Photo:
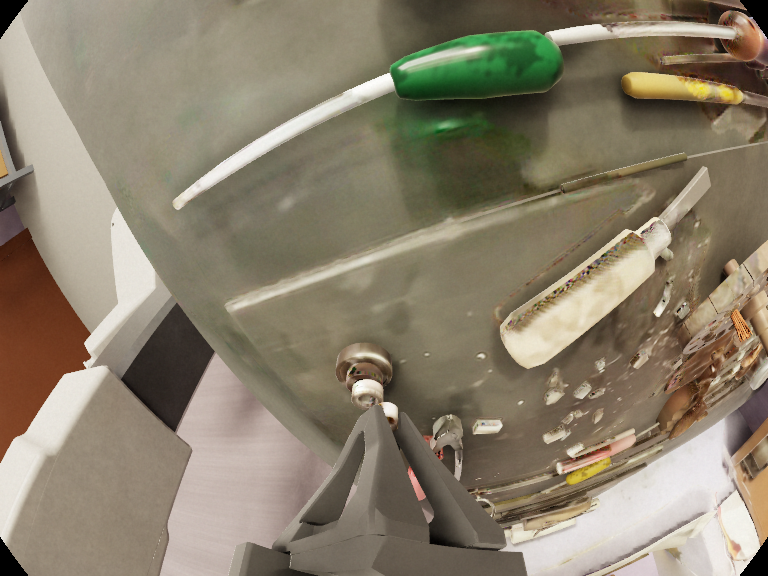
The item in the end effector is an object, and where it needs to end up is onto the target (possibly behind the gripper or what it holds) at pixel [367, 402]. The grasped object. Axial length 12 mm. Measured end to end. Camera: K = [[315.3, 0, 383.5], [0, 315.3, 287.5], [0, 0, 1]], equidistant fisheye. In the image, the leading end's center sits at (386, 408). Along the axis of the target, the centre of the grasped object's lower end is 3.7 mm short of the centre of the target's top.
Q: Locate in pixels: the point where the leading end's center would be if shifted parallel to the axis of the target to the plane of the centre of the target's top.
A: (386, 402)
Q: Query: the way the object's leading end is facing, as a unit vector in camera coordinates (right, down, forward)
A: [0.06, -0.50, 0.86]
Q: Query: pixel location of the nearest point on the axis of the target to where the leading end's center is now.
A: (366, 408)
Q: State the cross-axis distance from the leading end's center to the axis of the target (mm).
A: 9.6 mm
